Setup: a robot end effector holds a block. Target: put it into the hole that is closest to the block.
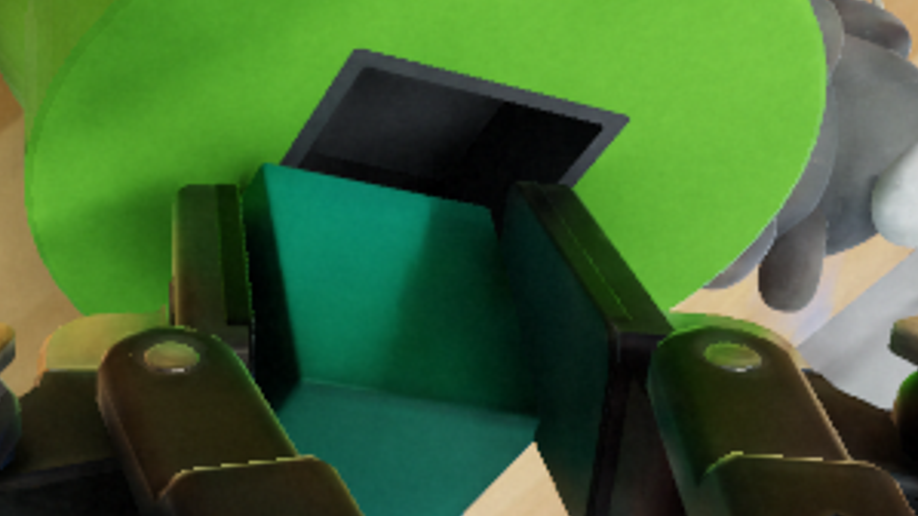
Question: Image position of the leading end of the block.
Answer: [324, 261]
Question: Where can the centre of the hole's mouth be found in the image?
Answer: [421, 185]
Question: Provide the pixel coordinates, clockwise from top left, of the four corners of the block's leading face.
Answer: [261, 158], [490, 205], [377, 349], [166, 315]
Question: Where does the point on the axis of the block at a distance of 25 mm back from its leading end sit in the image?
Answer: [361, 444]
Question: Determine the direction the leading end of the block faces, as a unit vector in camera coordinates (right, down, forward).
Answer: [-0.08, -0.70, 0.70]
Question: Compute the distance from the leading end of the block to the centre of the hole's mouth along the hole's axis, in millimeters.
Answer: 2 mm
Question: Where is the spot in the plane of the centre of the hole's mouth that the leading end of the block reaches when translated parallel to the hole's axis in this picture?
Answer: [322, 250]
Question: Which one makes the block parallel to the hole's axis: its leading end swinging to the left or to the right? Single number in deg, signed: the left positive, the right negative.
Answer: -1
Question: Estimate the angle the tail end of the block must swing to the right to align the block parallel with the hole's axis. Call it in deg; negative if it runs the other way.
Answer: -1
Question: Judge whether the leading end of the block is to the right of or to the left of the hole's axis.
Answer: left
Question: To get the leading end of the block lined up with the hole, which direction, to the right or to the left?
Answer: right
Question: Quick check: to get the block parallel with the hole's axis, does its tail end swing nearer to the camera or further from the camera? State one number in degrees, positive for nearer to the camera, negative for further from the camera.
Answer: 0
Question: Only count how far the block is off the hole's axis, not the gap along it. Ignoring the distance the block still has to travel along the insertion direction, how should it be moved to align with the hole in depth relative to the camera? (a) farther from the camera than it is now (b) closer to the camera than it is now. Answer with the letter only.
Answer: b
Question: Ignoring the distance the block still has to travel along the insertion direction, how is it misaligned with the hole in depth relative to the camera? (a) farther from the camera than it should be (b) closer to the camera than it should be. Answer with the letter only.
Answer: a
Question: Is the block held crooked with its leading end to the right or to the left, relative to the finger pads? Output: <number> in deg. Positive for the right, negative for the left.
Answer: -3
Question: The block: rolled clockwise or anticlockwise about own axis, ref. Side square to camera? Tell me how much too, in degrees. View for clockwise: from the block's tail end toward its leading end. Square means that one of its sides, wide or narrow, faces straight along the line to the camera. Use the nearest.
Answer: clockwise, 32°
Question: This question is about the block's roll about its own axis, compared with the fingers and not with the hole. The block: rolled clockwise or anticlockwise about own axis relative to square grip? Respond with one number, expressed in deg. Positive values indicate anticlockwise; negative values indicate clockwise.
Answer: -18
